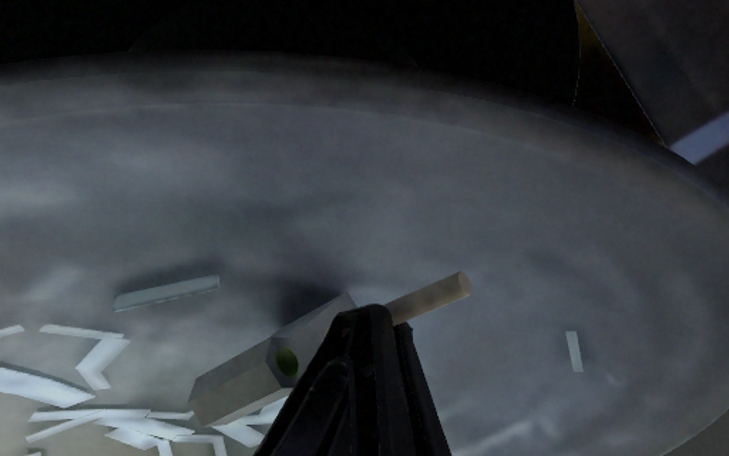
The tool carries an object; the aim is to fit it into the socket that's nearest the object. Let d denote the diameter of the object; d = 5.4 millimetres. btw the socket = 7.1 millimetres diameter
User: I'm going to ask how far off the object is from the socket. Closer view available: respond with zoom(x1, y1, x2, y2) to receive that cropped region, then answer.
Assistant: zoom(250, 256, 450, 456)
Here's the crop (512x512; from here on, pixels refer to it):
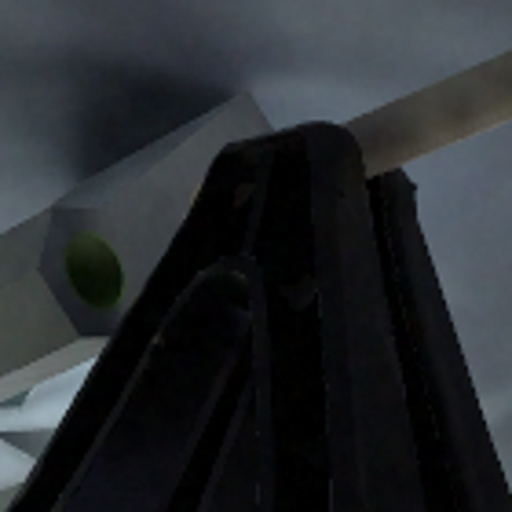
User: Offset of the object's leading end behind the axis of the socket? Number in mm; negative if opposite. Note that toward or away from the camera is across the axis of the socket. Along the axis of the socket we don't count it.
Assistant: 3.2
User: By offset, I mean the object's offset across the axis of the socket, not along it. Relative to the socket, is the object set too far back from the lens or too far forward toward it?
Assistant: Too far back from the lens, 3.2 mm.
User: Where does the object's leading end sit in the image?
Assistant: (208, 212)
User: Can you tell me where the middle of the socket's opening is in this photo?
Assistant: (95, 271)
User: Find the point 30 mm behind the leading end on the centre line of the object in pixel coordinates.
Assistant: (475, 99)
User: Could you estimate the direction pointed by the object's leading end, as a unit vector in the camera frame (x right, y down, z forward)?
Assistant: [-0.77, 0.41, 0.49]
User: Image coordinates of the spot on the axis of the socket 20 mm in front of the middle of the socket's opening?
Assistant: (248, 192)
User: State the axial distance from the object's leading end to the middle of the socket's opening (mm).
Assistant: 12.6 mm
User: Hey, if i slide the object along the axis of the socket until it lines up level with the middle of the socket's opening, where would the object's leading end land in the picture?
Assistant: (115, 260)
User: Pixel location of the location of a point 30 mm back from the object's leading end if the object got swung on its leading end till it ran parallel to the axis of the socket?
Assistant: (466, 80)
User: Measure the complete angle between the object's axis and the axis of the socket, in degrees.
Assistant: 3 deg
